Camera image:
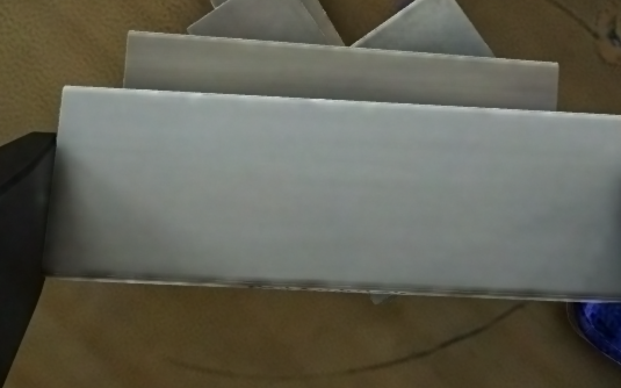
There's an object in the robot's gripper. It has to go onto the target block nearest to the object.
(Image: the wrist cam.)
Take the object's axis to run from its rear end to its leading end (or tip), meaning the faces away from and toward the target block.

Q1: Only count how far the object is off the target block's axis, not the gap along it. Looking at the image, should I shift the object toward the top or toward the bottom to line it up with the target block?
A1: Shift it toward the top of the image.
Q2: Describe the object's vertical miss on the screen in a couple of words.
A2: Too far down
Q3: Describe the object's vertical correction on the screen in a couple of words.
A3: Move it up
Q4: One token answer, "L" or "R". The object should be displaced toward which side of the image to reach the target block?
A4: R
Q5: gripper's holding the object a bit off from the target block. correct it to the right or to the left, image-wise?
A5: to the right
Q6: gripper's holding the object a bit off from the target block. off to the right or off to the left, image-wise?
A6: to the left
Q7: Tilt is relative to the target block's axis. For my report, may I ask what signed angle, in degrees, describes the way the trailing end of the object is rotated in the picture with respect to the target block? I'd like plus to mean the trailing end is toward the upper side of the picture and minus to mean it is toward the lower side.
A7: +12°
